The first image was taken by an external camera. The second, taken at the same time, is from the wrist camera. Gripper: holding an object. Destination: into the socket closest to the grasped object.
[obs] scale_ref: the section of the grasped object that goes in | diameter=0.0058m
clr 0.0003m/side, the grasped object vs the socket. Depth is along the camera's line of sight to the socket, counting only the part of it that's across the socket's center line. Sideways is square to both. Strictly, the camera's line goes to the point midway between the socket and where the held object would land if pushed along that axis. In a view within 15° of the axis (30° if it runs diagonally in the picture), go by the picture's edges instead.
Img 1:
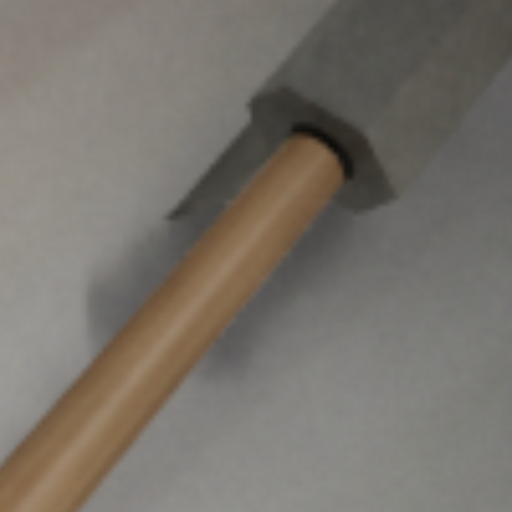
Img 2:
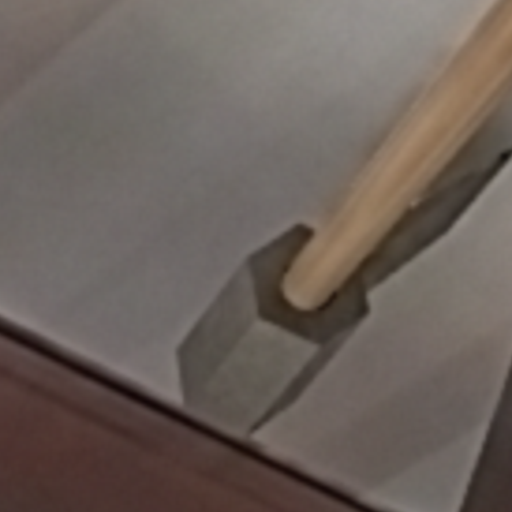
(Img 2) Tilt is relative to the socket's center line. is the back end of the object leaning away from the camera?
no
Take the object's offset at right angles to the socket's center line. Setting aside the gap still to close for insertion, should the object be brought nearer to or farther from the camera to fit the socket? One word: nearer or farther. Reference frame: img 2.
farther
